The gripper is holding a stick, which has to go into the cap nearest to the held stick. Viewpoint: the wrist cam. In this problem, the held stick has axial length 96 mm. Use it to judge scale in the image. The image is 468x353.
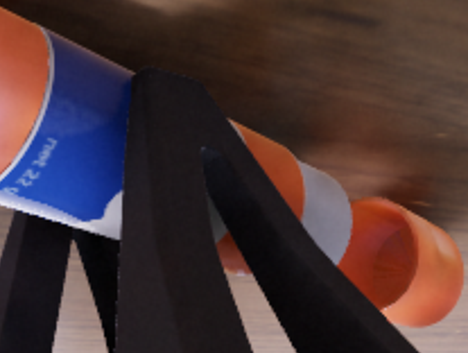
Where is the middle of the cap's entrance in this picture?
[366, 253]
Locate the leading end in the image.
[303, 226]
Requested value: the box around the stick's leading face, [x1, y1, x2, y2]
[258, 170, 352, 285]
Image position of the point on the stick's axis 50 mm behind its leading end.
[133, 159]
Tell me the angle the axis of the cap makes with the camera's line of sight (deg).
33°
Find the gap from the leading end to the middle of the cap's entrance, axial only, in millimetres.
28.8 mm
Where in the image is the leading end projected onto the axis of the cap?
[296, 224]
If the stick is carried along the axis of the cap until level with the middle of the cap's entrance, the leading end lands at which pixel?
[373, 255]
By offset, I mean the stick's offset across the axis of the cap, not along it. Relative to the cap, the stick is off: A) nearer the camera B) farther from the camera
A
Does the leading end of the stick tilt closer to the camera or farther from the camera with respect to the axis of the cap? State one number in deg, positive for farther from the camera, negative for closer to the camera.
-1
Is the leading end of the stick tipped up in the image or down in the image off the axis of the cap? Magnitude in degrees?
Up, 1°
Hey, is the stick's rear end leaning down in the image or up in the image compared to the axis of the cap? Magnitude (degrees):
Down, 1°
